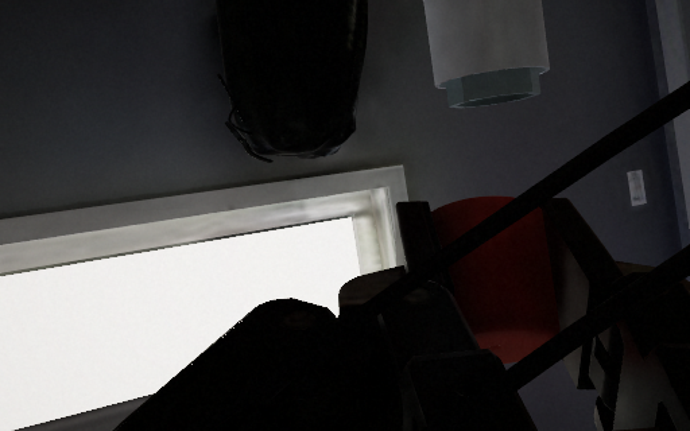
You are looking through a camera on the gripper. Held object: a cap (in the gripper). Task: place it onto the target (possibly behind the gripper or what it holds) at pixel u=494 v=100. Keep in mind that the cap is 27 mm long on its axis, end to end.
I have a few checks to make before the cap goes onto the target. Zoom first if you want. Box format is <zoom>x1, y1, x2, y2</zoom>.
<zoom>260, 30, 630, 400</zoom>
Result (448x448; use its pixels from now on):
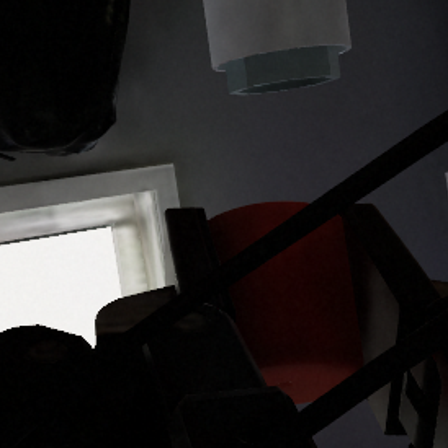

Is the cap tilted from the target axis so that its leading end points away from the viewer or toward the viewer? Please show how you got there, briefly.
If it were straight, the cap would be seen about 93° from end-on
It's seen about 65° from end-on
Its rear end leans 93 - 65 = 28° toward the viewer, so its leading end points away from the viewer
So: away

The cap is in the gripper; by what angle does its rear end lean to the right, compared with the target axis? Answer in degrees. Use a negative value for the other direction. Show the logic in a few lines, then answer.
Leading end at (267, 236)
20 mm back along its center line: (281, 346)
If it were straight, that would be at (282, 351)
The difference has a component of 0.5 px to the right
At about 6.08 px/mm, that's 0.5 / 6.08 = 0.1 mm
Its rear end leans asin(0.1 / 20) = 0° that way
So: 0

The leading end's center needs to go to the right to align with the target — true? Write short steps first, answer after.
Leading end at (267, 236), target at (284, 85)
Gap along the axis ≈ 25.1 mm
Pushed straight on, it lands at (248, 90)
Its miss has a component of 36.1 px to the left
Scale that way ≈ 5.97 px/mm
Offset = 36.1 / 5.97 = 6.0 mm
So: yes

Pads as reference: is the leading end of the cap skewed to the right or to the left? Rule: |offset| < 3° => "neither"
neither
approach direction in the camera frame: [-0.13, -0.99, -0.02]
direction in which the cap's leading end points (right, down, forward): [-0.04, -0.89, 0.45]
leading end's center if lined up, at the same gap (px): (303, 231)
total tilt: 28°
